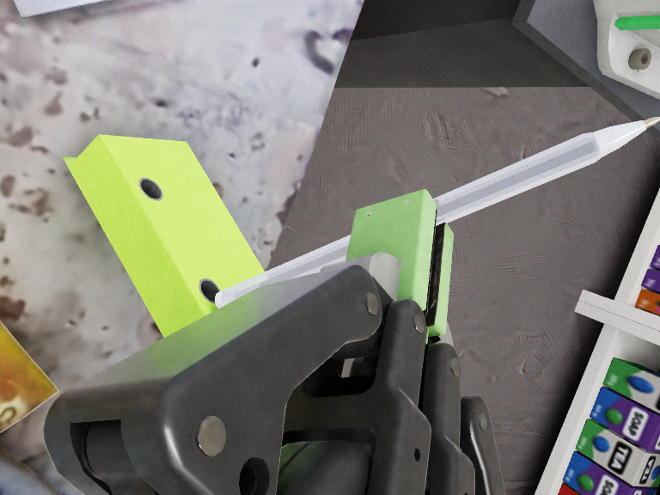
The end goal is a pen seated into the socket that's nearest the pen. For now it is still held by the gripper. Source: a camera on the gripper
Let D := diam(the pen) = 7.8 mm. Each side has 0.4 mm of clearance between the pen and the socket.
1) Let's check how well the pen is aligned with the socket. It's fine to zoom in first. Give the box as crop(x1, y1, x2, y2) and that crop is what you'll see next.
crop(190, 230, 320, 360)
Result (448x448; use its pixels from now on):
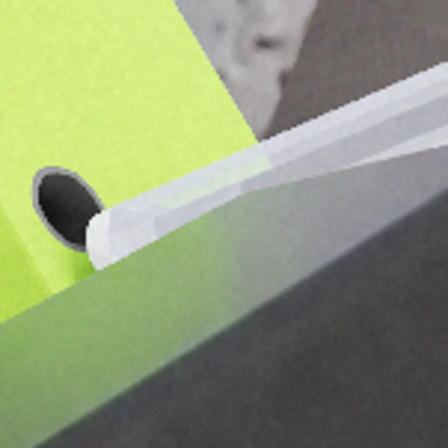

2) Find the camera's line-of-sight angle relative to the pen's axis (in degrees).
53.0°

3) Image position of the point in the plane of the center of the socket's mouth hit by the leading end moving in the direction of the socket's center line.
(87, 267)

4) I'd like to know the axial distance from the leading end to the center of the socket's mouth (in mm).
3.2 mm

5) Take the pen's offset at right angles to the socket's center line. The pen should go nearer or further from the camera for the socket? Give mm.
Further, 3.7 mm.

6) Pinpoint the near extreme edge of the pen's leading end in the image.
(88, 266)

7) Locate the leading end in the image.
(108, 251)

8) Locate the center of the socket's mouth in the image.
(71, 209)

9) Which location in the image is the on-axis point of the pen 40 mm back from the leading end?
(439, 112)

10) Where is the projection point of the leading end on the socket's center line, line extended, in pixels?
(92, 193)

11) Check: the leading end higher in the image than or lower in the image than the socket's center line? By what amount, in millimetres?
lower, 5.7 mm

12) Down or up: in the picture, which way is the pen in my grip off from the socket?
down

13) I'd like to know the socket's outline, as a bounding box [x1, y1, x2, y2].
[37, 173, 103, 245]
